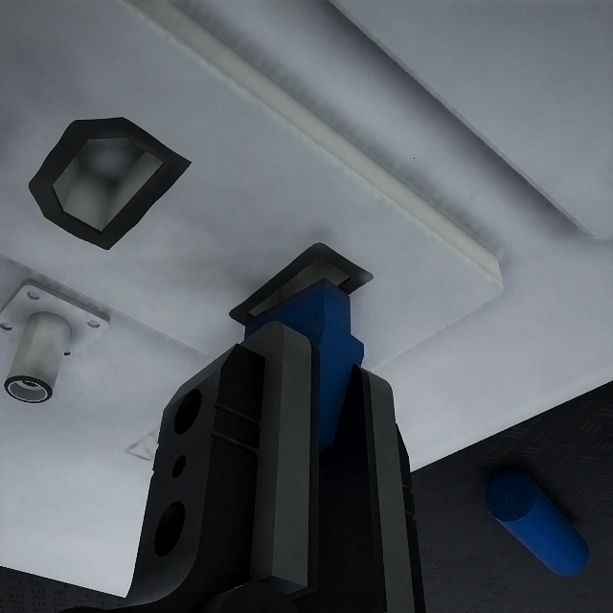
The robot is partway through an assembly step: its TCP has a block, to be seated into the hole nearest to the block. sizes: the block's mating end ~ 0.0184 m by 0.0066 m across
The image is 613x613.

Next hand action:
Roll the block 6.8° anticlockwise, as seen from its rear end. Move the block 1.9 mm nearer to the camera. Then slide it straight in.

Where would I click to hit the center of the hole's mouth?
(297, 296)

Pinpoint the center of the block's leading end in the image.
(296, 309)

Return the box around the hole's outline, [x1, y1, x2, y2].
[249, 259, 347, 330]

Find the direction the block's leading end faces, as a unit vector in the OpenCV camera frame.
[0.03, -0.77, 0.64]

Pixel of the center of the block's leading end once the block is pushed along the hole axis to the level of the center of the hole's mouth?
(296, 304)

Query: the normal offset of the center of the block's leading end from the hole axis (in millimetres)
1.9 mm
